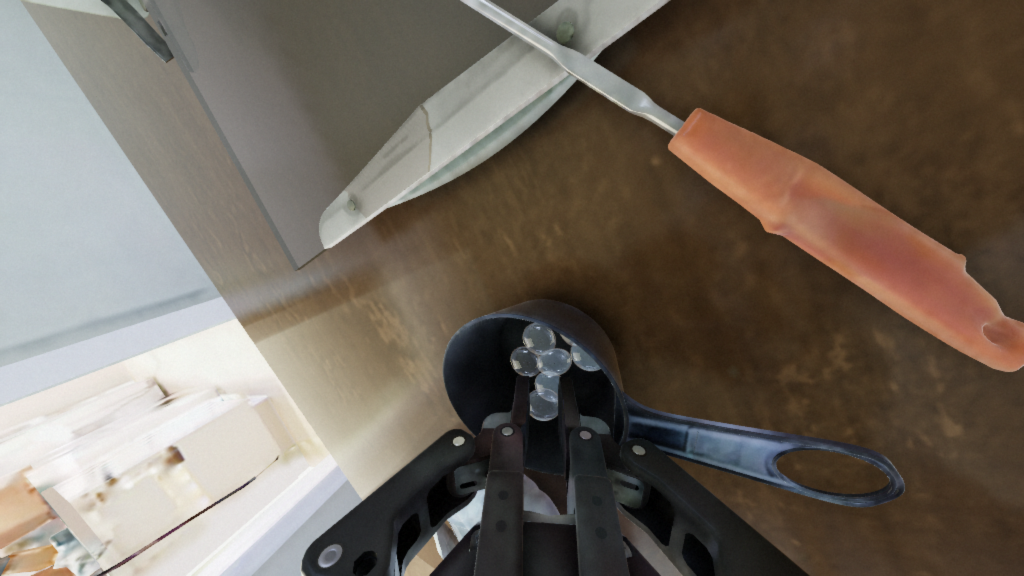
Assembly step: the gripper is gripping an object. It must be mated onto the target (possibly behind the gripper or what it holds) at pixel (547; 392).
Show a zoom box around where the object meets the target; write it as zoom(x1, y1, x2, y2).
zoom(500, 350, 600, 450)
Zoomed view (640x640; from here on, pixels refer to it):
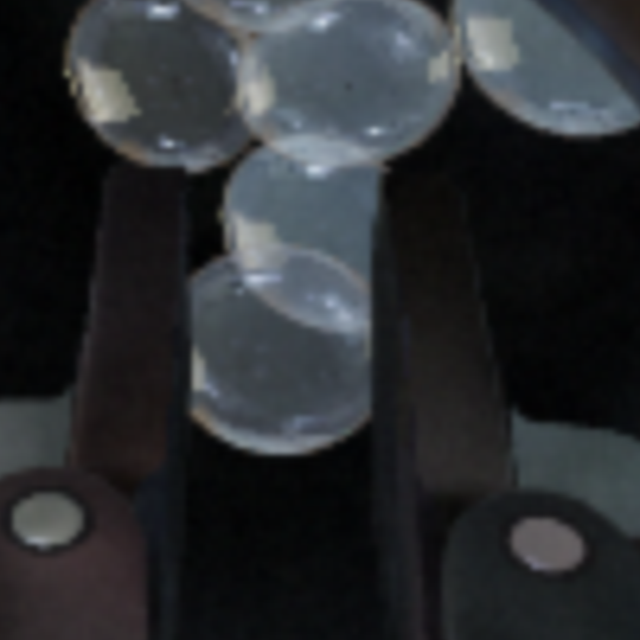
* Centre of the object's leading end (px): [278, 322]
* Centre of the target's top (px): [303, 272]
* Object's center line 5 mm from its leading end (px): [279, 361]
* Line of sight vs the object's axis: 38°
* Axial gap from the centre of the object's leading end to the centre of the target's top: 0.68 cm
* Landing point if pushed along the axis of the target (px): [304, 271]

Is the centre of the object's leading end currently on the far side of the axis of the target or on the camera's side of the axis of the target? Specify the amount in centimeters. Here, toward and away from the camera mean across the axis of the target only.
0.00 cm

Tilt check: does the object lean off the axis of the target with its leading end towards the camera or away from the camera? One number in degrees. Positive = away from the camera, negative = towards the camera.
11

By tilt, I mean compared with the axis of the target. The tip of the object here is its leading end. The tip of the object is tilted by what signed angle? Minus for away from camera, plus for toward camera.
-11°

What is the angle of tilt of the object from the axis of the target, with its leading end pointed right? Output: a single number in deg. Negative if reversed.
-18
